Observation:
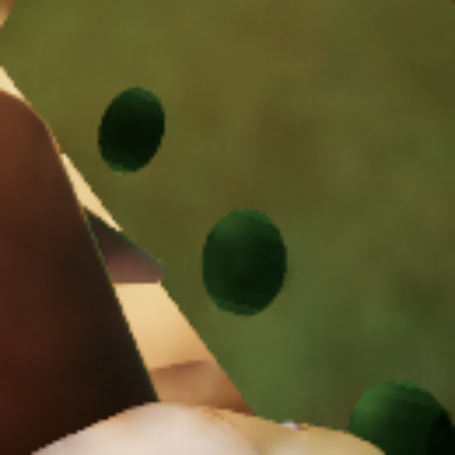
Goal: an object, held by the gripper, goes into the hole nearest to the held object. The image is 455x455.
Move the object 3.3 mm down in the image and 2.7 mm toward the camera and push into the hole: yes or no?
No. That move goes the wrong way. Swing the object's rear end 7.4° away from the camera, pivoting on its leading end. Move the object 3.3 mm up in the image and 2.7 mm toward the camera. Then guide it straight in.

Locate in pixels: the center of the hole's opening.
(242, 261)

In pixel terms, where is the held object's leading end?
(156, 271)

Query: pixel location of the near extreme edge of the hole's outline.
(285, 275)

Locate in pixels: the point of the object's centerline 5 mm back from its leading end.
(127, 262)

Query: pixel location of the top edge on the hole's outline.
(254, 209)

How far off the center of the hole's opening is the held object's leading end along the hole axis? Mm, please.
9.0 mm

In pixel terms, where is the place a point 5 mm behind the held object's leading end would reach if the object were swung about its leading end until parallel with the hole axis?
(122, 260)

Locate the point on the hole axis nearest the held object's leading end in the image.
(187, 242)

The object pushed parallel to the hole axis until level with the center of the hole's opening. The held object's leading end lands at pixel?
(212, 289)
